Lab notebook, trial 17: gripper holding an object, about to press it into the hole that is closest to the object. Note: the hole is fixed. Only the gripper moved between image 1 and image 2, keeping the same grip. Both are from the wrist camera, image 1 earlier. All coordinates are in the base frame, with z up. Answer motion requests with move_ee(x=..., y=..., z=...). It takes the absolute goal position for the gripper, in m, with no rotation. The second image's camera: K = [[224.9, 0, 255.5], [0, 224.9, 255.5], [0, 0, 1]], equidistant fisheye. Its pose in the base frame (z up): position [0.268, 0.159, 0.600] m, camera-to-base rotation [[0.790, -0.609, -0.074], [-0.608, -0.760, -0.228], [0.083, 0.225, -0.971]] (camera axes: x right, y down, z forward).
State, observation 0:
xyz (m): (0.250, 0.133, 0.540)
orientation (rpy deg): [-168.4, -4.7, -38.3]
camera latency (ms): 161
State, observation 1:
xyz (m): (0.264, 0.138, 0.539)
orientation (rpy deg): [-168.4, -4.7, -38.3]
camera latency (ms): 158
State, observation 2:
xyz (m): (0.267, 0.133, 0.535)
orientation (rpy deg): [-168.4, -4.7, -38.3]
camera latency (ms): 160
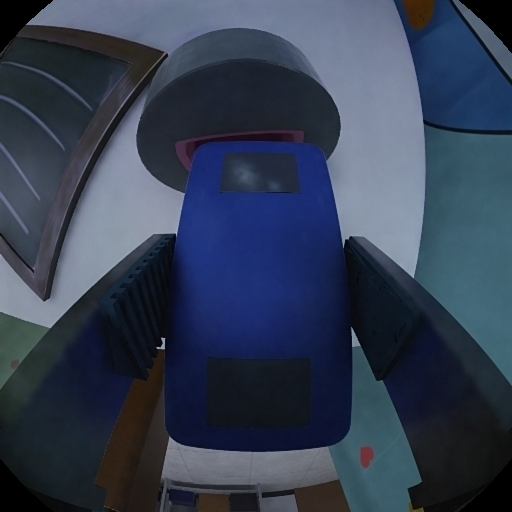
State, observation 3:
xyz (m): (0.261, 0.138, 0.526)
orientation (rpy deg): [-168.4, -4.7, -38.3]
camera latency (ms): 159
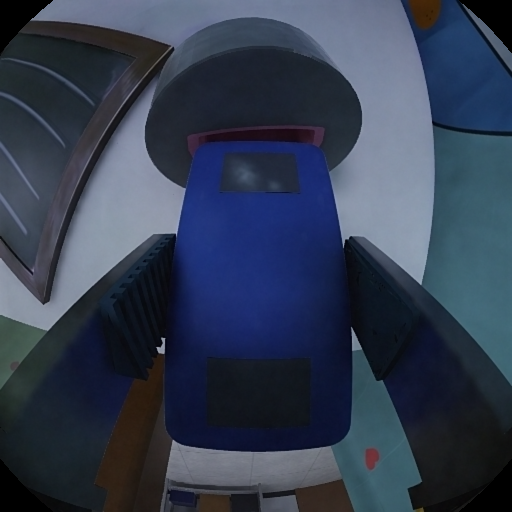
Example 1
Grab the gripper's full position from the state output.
(0.261, 0.138, 0.526)

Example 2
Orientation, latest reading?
[-168.4, -4.7, -38.3]

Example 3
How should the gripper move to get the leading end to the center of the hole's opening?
move_ee(x=0.265, y=0.144, z=0.518)
